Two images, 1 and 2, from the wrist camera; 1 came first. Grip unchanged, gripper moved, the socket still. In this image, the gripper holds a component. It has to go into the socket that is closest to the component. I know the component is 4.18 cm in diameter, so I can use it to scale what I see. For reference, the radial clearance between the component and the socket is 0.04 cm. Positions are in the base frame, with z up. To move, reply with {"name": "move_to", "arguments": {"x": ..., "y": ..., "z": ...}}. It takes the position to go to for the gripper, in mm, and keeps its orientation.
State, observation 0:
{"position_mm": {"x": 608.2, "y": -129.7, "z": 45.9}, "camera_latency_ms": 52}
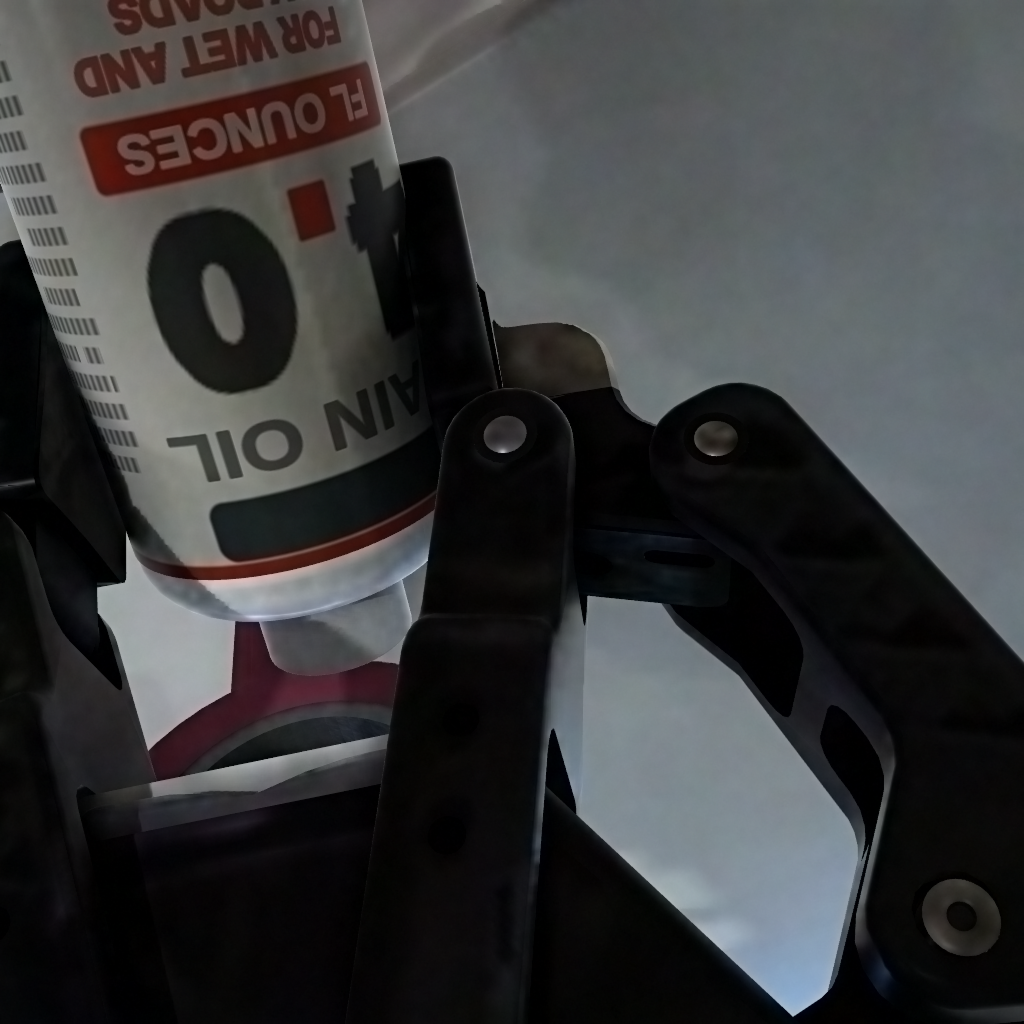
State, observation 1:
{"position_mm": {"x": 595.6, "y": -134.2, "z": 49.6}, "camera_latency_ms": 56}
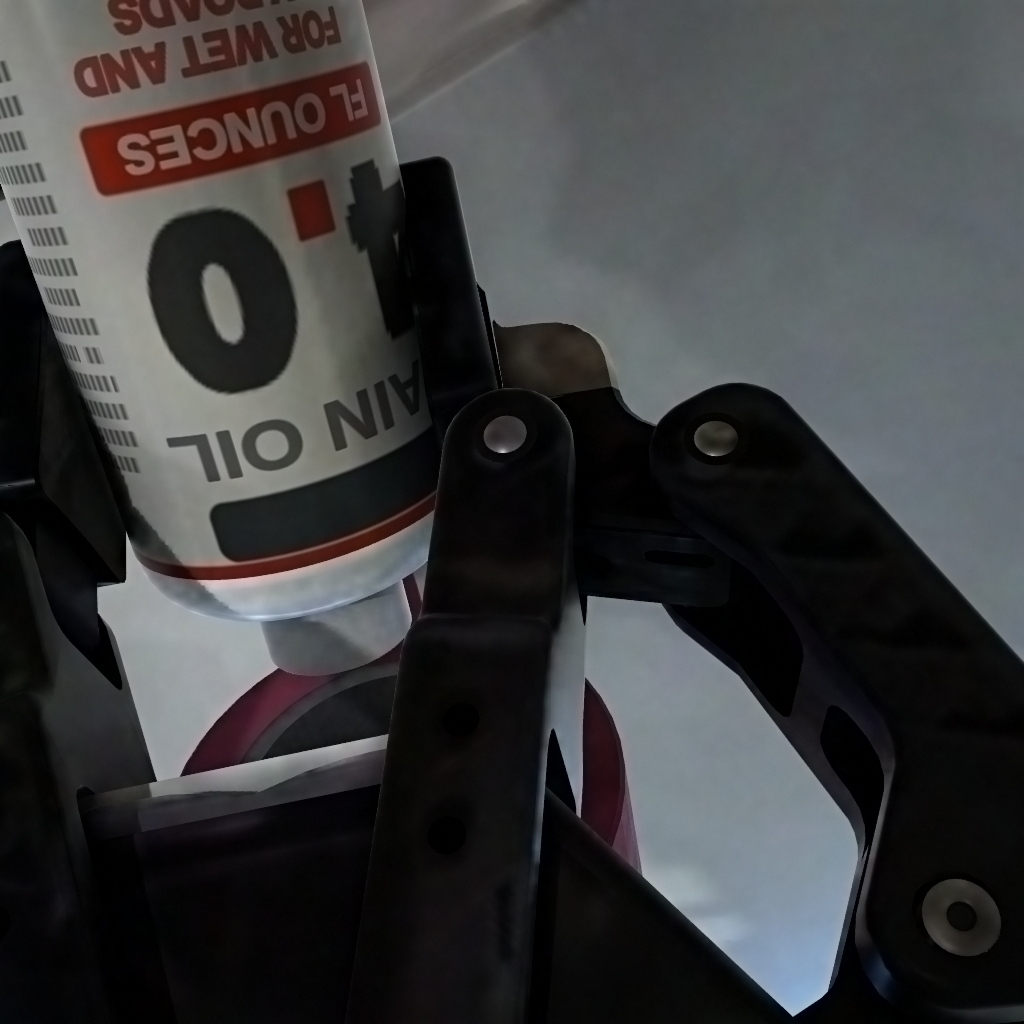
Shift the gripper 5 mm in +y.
{"name": "move_to", "arguments": {"x": 595.6, "y": -129.2, "z": 49.6}}

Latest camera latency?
56 ms
